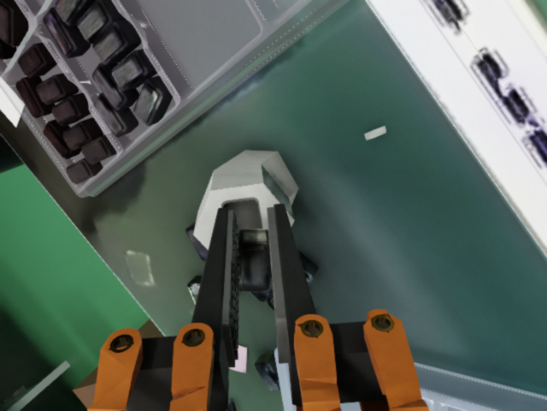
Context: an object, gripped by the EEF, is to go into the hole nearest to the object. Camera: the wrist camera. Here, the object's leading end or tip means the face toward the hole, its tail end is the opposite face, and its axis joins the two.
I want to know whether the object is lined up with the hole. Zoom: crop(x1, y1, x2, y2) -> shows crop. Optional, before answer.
crop(190, 160, 320, 290)
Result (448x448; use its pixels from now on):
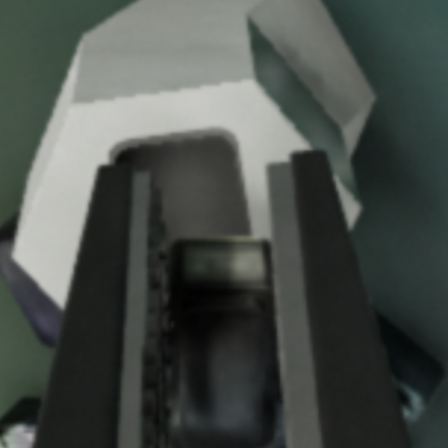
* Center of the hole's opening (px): (187, 234)
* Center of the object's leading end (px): (220, 318)
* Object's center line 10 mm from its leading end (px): (221, 366)
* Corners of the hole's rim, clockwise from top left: (111, 149), (231, 133), (258, 314), (145, 330)
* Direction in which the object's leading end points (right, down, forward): [-0.06, -0.52, 0.85]
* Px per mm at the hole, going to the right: 7.0
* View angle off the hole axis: 28°
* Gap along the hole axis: 16.8 mm
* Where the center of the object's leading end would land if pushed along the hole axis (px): (216, 257)
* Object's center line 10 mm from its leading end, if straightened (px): (222, 358)
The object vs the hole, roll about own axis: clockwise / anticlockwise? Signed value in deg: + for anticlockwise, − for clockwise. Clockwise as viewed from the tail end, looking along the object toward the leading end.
-9
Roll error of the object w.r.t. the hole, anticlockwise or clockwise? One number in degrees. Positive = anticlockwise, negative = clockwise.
-9
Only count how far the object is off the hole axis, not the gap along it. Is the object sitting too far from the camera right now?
Yes
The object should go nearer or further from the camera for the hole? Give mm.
Nearer, 4.0 mm.
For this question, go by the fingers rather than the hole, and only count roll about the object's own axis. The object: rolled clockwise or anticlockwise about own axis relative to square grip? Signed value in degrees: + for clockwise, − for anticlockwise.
+5
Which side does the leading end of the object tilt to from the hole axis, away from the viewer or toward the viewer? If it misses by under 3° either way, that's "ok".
Toward
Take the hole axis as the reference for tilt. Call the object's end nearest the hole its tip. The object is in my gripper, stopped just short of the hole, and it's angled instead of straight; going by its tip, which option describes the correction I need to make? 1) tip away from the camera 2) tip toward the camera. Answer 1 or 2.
1
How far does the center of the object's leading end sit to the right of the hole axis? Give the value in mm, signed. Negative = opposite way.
+4.1
